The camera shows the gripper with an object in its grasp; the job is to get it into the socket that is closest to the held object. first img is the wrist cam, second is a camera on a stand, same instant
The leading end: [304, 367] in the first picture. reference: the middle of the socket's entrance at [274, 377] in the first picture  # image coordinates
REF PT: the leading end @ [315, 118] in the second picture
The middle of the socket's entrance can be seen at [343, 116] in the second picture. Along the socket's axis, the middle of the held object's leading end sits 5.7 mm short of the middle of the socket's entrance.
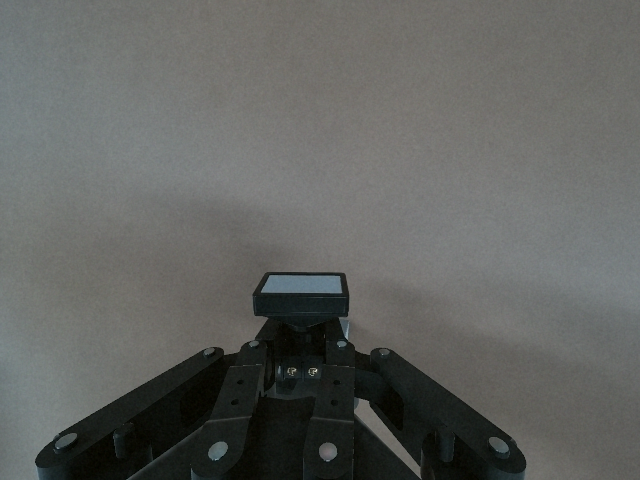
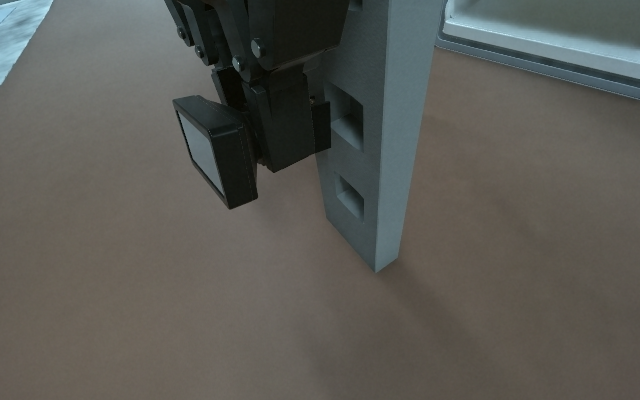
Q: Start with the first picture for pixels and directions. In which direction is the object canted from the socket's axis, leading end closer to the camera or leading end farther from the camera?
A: Farther

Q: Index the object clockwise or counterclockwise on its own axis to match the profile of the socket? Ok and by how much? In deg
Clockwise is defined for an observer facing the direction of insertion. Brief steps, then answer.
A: Across its leading end, its midline runs from [283, 367] to [325, 368]
Matched to the socket, that would run from [284, 364] to [325, 370]
So it's rolled about 11° counterclockwise
Final answer: Clockwise, 11°

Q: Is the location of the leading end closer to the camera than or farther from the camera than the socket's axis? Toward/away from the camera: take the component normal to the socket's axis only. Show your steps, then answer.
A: The first picture: leading end at [304, 367], socket at [274, 377]
The second picture: leading end at [315, 118], socket at [343, 116]
Let g be the gap along the axis, d the offset away from the first picture's camera, and s the offset to the right in the first picture
s ≈ 18.3 mm
In the first picture it looks 5.6 mm out along the axis: 0.85 g + 0.53 d - 0.03 s = 5.6
In the second picture it looks -5.5 mm across the axis (down is positive): 0.91 d - 0.42 s = -5.5
Solving: g = 5.7 mm, d = 2.4 mm
Final answer: Farther

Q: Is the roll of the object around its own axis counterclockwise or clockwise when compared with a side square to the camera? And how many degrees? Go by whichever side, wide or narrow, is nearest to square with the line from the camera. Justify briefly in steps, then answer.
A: Across its leading end, its midline runs from [283, 367] to [325, 368]
Square to the camera, that would run from [283, 368] to [325, 366]
So it's rolled about 6° clockwise
Final answer: Clockwise, 6°
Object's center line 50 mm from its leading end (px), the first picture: [303, 296]
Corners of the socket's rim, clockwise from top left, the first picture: [262, 362], [302, 370], [290, 396], [242, 385]
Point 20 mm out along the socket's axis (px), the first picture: [277, 346]
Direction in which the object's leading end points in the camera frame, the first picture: [0.00, 0.96, 0.26]
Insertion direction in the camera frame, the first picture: [-0.08, 1.00, 0.05]
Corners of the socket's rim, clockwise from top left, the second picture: [322, 76], [363, 103], [363, 154], [328, 125]
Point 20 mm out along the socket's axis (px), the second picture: [306, 135]
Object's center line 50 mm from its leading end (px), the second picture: [219, 145]
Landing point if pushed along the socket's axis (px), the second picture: [324, 113]
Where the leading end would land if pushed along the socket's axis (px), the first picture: [304, 376]
